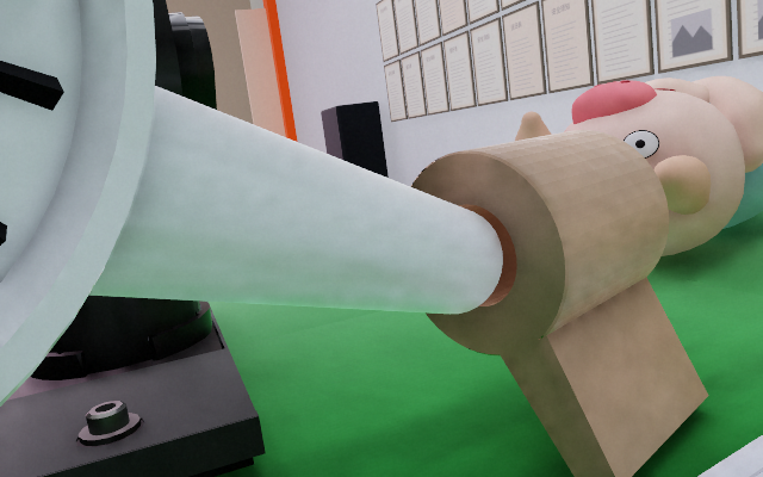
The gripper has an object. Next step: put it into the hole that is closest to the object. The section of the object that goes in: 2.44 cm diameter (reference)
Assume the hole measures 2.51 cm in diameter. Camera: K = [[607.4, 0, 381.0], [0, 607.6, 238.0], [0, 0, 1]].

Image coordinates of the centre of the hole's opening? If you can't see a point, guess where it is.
(472, 256)
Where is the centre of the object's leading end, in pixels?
(455, 261)
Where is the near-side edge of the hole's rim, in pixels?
(512, 241)
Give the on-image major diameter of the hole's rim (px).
105 px
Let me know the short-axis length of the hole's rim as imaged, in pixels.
80 px
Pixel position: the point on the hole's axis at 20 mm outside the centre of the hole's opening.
(415, 277)
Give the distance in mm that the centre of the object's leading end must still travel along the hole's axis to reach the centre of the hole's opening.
6.2 mm
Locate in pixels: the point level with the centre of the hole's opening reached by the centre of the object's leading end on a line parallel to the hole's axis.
(472, 255)
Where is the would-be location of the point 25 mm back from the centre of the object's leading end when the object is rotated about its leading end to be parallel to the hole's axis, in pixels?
(378, 290)
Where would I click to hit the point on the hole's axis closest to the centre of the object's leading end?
(455, 262)
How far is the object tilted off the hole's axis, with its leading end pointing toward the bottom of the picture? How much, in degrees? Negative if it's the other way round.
14
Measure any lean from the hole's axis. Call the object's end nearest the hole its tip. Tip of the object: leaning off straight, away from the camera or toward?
Away
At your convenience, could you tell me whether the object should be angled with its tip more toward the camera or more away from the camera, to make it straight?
Toward
